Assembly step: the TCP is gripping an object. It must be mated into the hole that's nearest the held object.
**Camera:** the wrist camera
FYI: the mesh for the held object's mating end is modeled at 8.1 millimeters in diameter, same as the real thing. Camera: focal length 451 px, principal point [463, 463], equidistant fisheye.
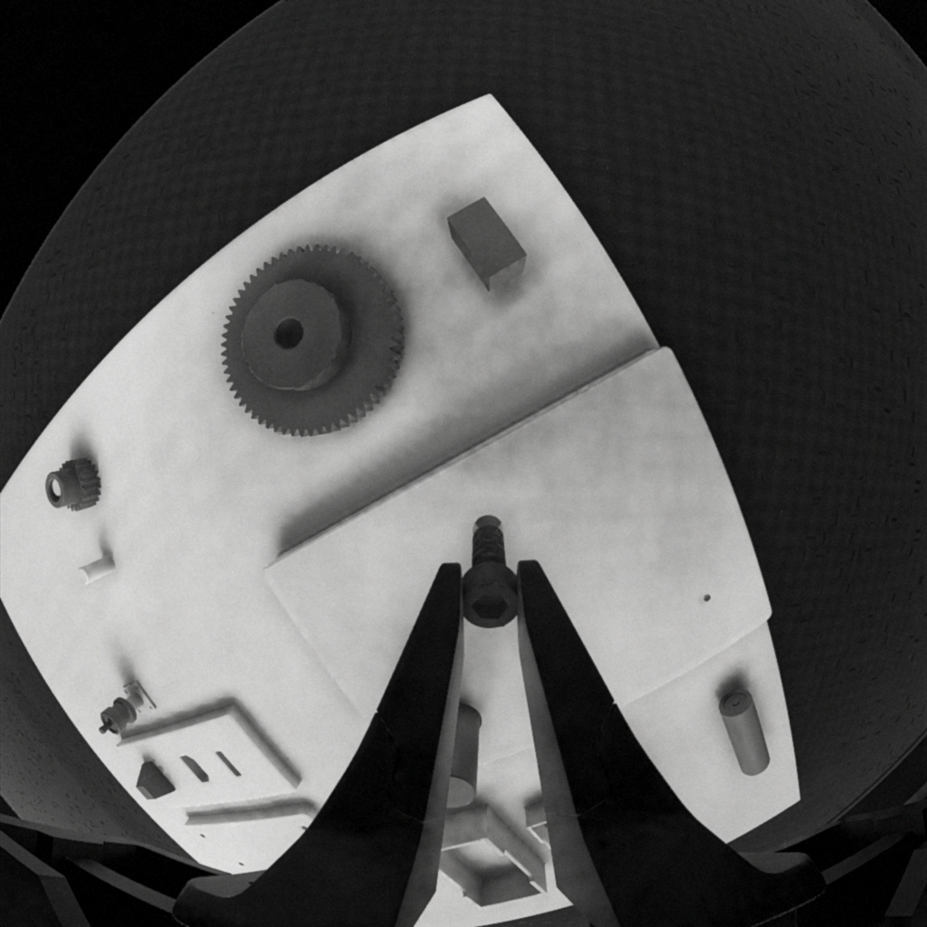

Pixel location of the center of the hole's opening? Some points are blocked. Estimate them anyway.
[488, 529]
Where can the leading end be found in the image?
[488, 537]
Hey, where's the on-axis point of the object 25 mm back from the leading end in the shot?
[489, 597]
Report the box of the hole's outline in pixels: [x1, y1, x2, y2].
[473, 515, 503, 544]
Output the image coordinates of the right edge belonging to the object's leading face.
[503, 537]
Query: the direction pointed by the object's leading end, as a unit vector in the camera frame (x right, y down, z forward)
[0.03, -0.37, 0.93]
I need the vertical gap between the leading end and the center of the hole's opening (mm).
16 mm
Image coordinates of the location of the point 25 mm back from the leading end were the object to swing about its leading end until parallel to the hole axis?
[487, 572]
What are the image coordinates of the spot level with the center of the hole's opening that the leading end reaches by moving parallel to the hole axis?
[488, 522]
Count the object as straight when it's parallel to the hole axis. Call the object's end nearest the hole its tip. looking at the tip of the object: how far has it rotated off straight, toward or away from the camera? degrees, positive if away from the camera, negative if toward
-14°
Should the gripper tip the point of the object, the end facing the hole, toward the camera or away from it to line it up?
Away from it
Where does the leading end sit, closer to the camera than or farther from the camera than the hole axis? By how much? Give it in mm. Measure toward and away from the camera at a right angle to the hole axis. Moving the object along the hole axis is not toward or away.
Closer, 2 mm
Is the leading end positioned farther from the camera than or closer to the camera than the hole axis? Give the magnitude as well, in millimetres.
Closer, 2 mm
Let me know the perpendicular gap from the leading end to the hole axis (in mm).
2 mm
